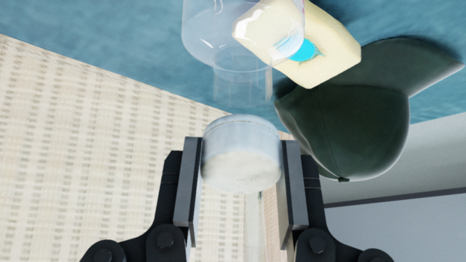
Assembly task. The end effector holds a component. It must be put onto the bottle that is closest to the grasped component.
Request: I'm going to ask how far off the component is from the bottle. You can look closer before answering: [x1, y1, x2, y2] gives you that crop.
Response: [170, 20, 330, 180]
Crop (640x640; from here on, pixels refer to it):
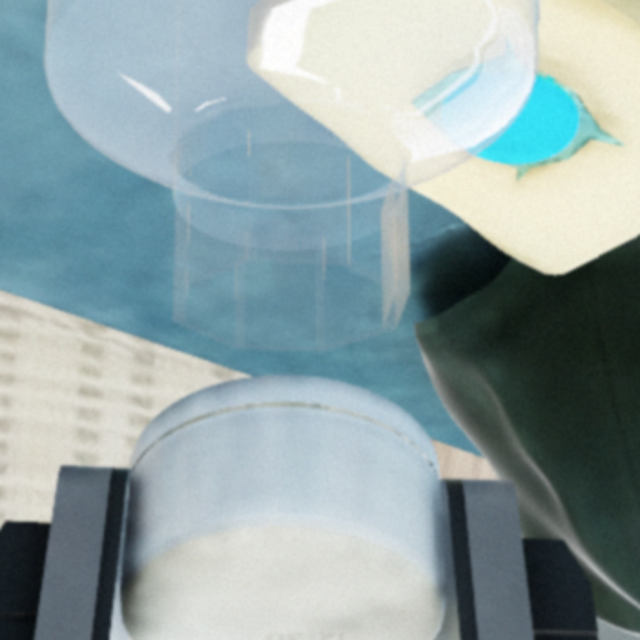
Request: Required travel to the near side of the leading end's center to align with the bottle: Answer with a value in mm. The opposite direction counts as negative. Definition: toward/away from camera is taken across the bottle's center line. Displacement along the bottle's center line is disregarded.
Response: -0.7
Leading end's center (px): [283, 473]
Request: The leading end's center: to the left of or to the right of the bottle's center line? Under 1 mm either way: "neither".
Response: neither
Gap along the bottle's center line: 18.8 mm
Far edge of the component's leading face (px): [283, 559]
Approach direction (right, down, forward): [0.01, -0.95, 0.32]
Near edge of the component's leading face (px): [284, 372]
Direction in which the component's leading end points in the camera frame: [0.02, -0.79, 0.62]
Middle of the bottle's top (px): [288, 307]
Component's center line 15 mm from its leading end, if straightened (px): [283, 616]
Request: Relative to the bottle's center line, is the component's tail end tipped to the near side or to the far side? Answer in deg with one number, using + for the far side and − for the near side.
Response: -19.5
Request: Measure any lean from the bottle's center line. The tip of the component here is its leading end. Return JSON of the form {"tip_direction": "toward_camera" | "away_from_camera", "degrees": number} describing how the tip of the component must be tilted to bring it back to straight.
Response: {"tip_direction": "toward_camera", "degrees": 19.5}
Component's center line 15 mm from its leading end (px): [283, 596]
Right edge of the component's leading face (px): [438, 473]
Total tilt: 19.5 degrees
